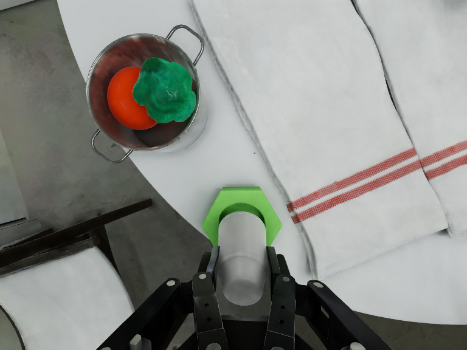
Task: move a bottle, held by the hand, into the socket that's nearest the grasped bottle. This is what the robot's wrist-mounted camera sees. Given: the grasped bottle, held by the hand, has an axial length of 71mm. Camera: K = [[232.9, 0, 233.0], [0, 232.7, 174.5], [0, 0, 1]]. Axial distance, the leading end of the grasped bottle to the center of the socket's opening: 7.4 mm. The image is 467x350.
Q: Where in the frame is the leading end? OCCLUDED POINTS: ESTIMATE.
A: (242, 231)
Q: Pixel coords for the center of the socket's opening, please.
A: (241, 225)
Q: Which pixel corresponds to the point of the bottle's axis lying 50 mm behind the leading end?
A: (242, 268)
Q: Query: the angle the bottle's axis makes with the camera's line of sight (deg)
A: 32.6°
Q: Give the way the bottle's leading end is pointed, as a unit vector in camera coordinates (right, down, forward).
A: [0.03, -0.32, 0.95]
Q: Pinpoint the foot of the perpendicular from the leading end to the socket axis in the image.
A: (241, 227)
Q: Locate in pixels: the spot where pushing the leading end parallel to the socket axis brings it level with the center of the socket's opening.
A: (242, 229)
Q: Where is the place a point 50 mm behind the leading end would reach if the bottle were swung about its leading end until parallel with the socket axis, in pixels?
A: (242, 252)
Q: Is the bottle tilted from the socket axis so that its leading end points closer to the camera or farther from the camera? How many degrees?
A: closer, 15.0°
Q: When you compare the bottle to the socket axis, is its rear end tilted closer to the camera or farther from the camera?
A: farther
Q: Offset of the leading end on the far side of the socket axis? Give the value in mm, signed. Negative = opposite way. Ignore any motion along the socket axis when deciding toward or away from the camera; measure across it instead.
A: 3.7
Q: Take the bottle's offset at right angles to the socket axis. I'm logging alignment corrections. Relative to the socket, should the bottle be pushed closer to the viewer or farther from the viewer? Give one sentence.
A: It should be pushed closer to the viewer.
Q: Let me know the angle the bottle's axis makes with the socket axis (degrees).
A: 15.0°
